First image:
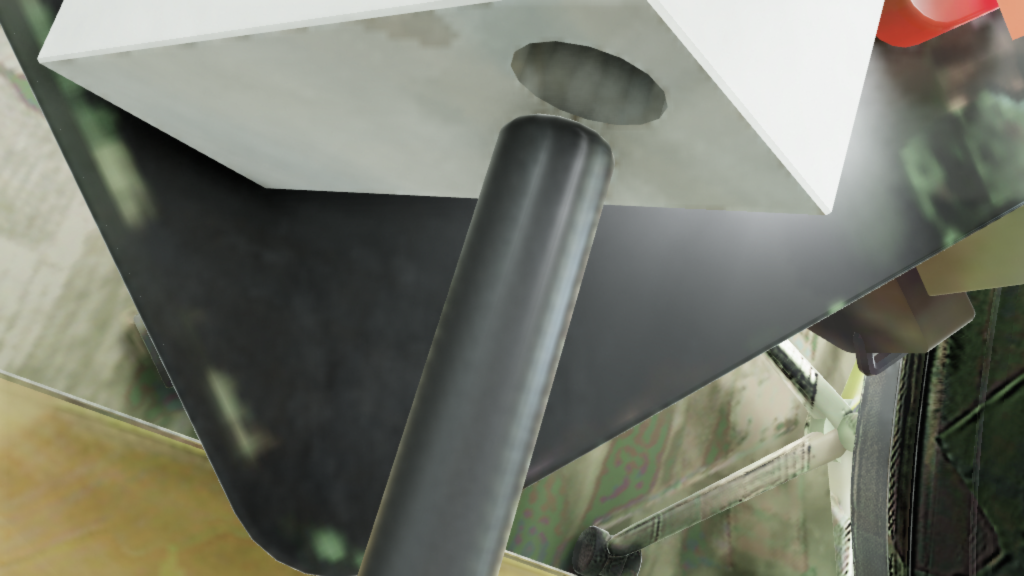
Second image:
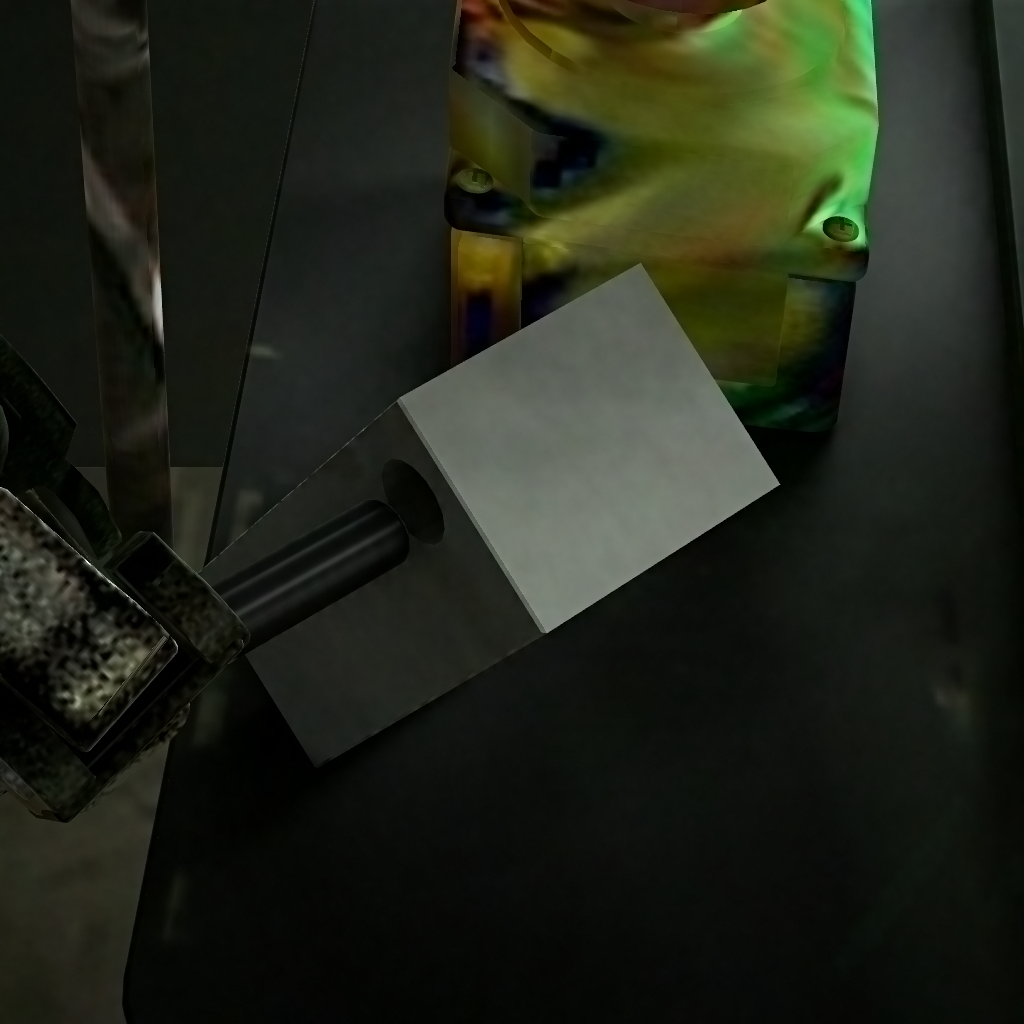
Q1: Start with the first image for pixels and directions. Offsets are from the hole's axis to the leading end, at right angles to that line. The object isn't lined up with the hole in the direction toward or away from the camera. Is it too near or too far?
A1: Too far

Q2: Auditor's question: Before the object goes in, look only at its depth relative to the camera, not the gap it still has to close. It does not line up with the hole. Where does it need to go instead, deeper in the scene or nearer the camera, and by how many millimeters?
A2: Nearer the camera, 2.8 mm

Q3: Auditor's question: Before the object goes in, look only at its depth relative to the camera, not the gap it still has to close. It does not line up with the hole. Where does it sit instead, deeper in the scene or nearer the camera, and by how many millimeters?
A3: Deeper in the scene, 2.8 mm

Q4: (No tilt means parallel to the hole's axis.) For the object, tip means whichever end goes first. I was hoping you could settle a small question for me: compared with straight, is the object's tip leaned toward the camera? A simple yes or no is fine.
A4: No

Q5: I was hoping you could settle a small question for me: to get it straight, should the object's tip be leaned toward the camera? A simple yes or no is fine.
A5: Yes

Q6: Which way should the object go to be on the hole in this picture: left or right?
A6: right
